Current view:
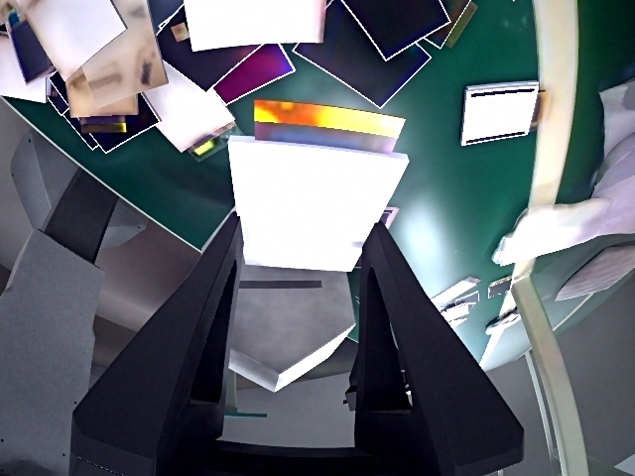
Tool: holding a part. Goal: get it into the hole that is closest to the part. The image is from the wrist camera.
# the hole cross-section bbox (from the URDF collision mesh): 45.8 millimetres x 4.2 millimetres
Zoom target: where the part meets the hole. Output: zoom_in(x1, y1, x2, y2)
zoom_in(90, 10, 430, 350)
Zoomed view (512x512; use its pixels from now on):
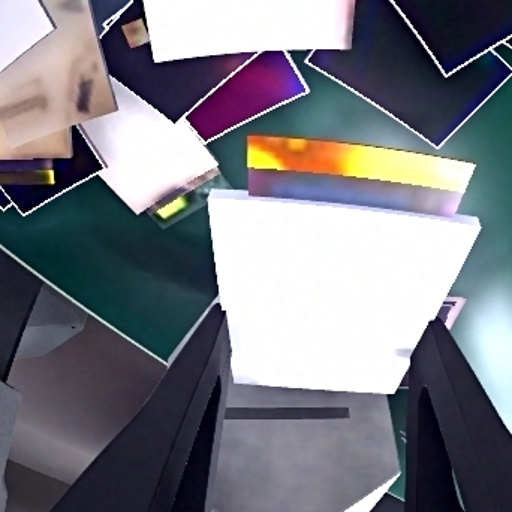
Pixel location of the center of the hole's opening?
(277, 413)
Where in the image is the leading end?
(314, 385)
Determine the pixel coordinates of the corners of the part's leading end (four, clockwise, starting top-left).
(237, 374), (391, 386), (391, 394), (236, 383)
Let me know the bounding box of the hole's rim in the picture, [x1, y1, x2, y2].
[204, 406, 350, 419]
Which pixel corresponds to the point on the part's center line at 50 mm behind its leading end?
(339, 260)
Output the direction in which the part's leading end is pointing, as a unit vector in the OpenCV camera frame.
[-0.14, 0.52, 0.84]
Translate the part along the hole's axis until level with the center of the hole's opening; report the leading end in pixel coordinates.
(307, 419)
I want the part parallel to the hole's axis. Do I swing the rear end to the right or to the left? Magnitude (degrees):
right, 1°
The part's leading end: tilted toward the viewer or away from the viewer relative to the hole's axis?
away
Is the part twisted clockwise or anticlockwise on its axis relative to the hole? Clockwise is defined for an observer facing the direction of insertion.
clockwise
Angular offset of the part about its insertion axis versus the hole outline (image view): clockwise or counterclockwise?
clockwise
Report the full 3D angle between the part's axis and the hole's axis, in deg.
6°
